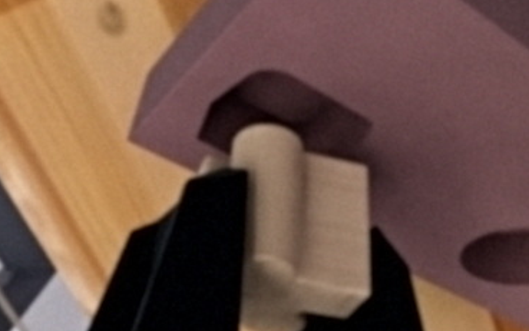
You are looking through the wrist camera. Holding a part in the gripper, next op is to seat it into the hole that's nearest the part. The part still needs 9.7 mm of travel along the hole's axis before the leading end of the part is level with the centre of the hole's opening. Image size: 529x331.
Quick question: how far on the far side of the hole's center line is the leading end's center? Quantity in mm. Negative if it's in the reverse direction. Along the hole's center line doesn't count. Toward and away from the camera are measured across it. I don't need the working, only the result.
+1.6

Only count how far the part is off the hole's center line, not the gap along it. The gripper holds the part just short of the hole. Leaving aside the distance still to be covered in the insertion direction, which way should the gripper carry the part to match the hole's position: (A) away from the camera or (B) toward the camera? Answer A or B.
B

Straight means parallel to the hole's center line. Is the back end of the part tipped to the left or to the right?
right

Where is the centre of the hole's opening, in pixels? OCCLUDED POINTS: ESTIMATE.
(281, 131)

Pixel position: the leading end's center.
(276, 176)

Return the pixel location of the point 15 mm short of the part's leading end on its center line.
(272, 246)

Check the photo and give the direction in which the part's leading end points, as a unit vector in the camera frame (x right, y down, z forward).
[0.04, -0.84, 0.54]

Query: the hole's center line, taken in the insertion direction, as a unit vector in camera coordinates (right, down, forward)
[0.11, -0.83, 0.54]

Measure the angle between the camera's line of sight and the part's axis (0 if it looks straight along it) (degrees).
55

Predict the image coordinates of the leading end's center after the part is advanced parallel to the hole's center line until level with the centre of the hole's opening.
(282, 136)
